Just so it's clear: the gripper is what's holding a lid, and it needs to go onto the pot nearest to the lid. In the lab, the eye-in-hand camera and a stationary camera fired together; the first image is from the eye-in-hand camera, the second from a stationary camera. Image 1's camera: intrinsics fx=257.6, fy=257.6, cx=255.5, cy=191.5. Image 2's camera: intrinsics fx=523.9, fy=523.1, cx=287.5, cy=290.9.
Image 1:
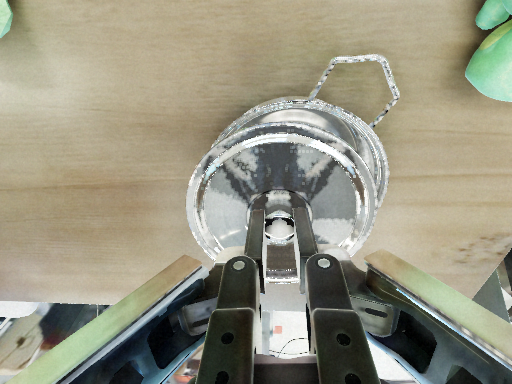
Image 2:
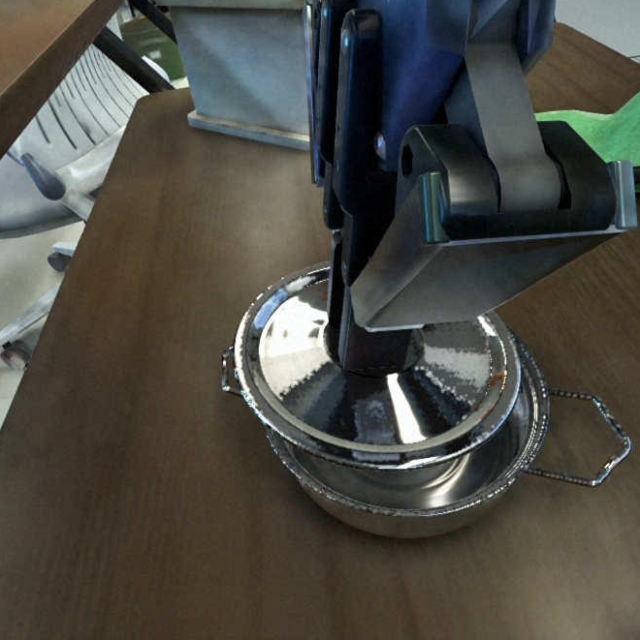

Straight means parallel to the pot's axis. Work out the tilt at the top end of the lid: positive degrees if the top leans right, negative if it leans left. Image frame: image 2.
+6.7°
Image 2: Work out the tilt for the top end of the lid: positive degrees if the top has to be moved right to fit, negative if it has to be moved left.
-6.7°
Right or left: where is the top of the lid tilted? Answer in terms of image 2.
right
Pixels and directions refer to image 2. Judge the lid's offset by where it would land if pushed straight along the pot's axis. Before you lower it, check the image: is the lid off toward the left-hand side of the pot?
Yes
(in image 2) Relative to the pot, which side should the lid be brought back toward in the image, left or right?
Right
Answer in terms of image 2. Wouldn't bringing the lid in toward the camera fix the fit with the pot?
Yes
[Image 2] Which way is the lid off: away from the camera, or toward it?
away
